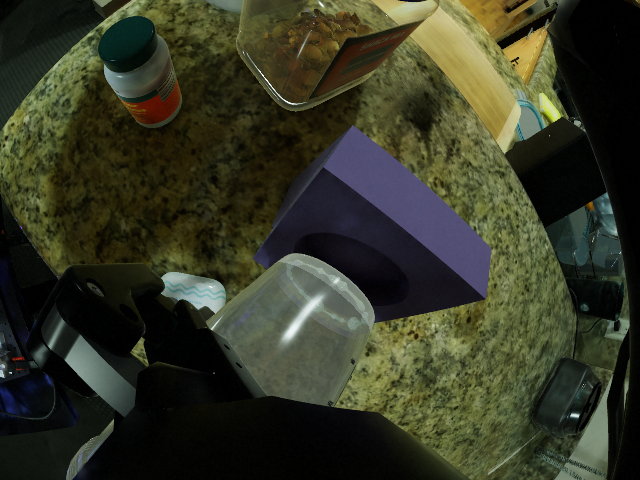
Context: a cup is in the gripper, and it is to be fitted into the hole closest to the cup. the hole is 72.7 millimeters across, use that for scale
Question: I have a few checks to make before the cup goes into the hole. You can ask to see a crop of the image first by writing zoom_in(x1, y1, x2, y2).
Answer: zoom_in(230, 140, 520, 430)
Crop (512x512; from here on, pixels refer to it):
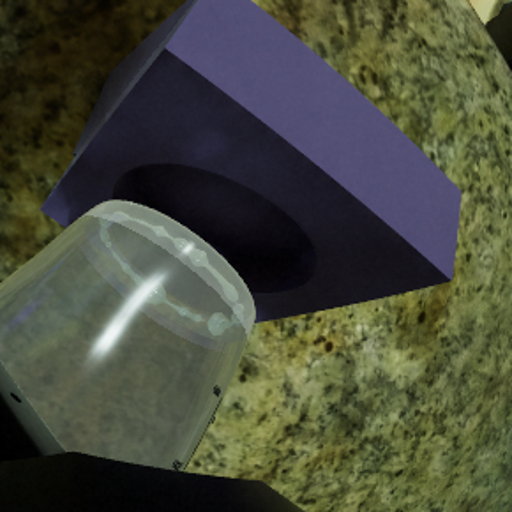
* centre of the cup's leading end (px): (175, 264)
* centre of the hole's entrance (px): (210, 237)
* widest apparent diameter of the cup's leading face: 186 px
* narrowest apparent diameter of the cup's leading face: 68 px
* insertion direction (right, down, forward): [0.42, -0.75, 0.51]
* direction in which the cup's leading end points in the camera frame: [0.58, -0.67, 0.47]
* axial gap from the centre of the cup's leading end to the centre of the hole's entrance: 9.6 mm
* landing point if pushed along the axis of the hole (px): (186, 241)
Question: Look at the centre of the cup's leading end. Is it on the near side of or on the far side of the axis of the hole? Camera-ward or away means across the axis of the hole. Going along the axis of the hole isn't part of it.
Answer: far side
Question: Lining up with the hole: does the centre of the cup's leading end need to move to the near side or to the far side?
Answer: near side
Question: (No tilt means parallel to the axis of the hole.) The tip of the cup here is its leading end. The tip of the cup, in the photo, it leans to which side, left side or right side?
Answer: right
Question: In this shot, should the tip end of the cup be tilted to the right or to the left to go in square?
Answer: It should be tilted to the left.
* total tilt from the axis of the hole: 11°
